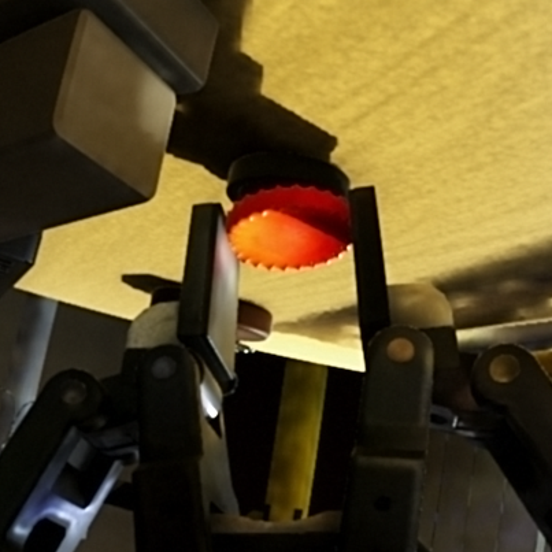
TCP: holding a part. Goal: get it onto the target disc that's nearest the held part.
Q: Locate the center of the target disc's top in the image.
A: [287, 202]
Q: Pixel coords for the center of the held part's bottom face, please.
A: [289, 220]
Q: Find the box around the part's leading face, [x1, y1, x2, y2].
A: [224, 182, 353, 250]
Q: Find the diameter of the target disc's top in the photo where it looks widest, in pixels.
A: 124
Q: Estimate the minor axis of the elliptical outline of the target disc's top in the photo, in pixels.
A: 45
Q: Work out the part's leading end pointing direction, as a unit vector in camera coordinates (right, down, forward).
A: [0.01, -0.81, 0.58]
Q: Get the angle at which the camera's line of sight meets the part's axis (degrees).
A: 59
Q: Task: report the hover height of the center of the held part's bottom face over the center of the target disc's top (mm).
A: 6.2
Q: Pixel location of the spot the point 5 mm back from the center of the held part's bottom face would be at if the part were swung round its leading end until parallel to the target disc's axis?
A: [286, 239]
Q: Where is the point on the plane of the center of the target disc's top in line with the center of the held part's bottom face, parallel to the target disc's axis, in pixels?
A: [292, 197]
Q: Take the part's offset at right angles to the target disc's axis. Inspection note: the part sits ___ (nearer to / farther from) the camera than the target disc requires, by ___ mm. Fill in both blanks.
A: Nearer to, 4.2 mm
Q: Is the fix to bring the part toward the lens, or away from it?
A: Away from the lens, 4.2 mm.
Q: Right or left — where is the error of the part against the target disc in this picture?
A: Right
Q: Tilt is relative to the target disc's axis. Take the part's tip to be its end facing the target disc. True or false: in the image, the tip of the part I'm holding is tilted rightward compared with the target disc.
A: False
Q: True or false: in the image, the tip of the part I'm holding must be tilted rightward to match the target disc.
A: True
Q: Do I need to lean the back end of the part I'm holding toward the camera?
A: No.
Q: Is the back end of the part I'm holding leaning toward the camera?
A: Yes.
